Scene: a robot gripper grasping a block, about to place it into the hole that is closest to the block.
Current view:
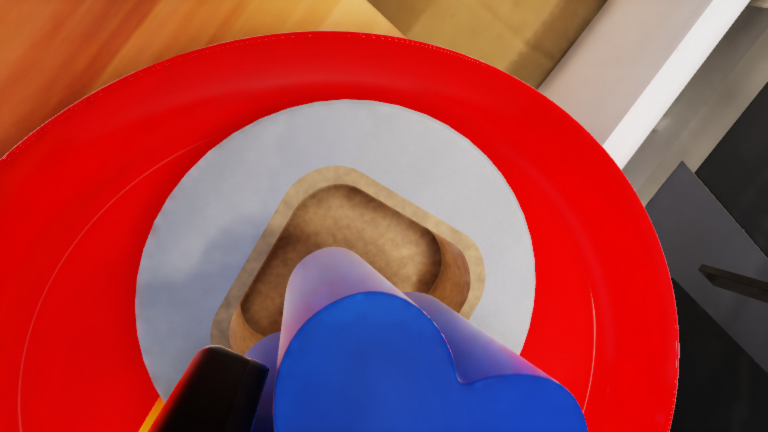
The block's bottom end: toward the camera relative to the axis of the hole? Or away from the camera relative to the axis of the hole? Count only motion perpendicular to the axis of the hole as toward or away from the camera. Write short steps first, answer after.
Leading end at [349, 357], hole at [357, 306]
Gap along the axis ≈ 3.1 mm
Pushed straight in, it lands at [347, 349]
Its miss has a component of 36.3 px away from the camera
Scale that way ≈ 4.69 px/mm
Offset = 36.3 / 4.69 = 7.7 mm
So: Away

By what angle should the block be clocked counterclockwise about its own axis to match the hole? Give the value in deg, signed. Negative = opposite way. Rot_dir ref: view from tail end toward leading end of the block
+1

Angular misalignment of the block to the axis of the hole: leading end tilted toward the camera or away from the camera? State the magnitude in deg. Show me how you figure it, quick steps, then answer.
If it were straight, the block would be seen about 29° from end-on
It's seen about 22° from end-on
Its tail end leans 29 - 22 = 7° toward the camera, so its leading end points away from the camera
So: 7 degrees away

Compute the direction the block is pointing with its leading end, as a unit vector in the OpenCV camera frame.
[-0.21, -0.03, 0.98]
